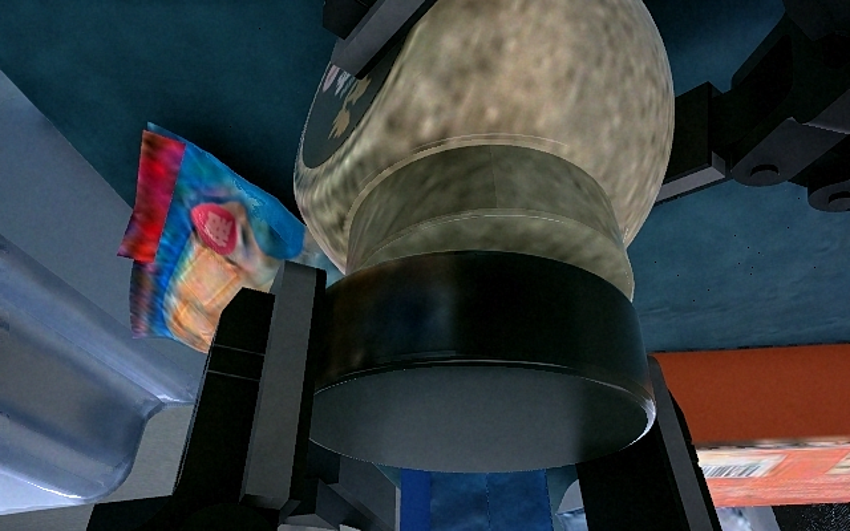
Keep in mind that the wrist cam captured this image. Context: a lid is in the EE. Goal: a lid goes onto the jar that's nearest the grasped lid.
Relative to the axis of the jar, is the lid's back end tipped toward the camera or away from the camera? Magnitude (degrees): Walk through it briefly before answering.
If it were straight, the lid would be seen about 58° from end-on
It's seen about 64° from end-on
Its back end leans 64 - 58 = 6° away from the camera, so its leading end points toward the camera
So: 6 degrees away

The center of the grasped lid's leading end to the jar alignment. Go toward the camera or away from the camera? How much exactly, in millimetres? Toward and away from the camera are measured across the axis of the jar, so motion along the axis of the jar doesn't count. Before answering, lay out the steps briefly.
Leading end at (468, 337), jar at (486, 314)
Gap along the axis ≈ 4.5 mm
Pushed straight on, it lands at (466, 317)
Its miss has a component of 2.1 px away from the camera
Scale that way ≈ 2.96 px/mm
Offset = 2.1 / 2.96 = 0.7 mm
So: 0.7 mm toward

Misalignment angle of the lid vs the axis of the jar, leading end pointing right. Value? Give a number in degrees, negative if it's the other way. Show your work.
Leading end at (468, 337)
10 mm back along its center line: (468, 388)
If it were straight, that would be at (471, 386)
The difference has a component of 2.8 px left
At about 5.67 px/mm, that's 2.8 / 5.67 = 0.5 mm
Its back end leans asin(0.5 / 10) = 3° that way, so its leading end points right
So: 3

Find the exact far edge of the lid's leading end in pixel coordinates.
(475, 394)

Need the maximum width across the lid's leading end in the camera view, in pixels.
333

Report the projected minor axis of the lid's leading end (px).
148

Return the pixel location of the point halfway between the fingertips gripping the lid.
(464, 345)

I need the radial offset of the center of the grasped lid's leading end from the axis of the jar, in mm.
3.9
